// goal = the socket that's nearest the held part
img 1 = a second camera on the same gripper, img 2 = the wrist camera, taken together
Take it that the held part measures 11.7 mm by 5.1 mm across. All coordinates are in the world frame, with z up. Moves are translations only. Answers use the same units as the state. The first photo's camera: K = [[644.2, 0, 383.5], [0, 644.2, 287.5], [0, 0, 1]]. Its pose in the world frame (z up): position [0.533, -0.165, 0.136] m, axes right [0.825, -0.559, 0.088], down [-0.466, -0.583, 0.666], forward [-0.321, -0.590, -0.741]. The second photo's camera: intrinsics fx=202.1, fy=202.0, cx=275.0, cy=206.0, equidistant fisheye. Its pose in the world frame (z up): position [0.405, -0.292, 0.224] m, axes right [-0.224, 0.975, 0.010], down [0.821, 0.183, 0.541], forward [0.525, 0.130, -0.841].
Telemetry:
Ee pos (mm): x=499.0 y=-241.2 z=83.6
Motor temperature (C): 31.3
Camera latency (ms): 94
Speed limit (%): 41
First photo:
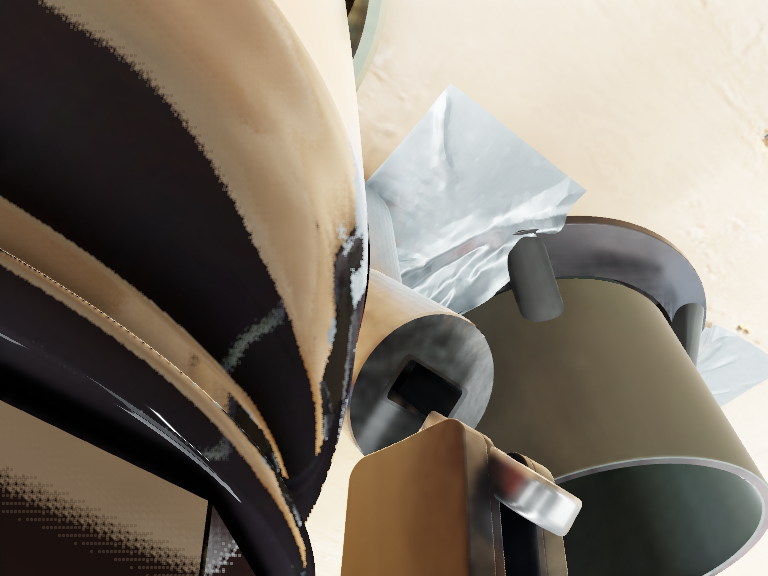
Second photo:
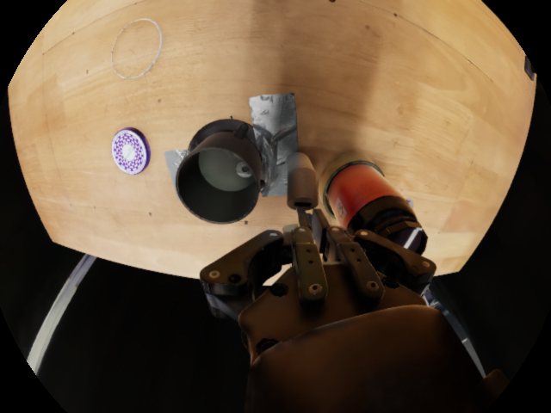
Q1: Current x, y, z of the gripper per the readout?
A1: x=499.0 y=-241.2 z=83.6

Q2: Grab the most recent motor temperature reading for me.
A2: 31.3 C
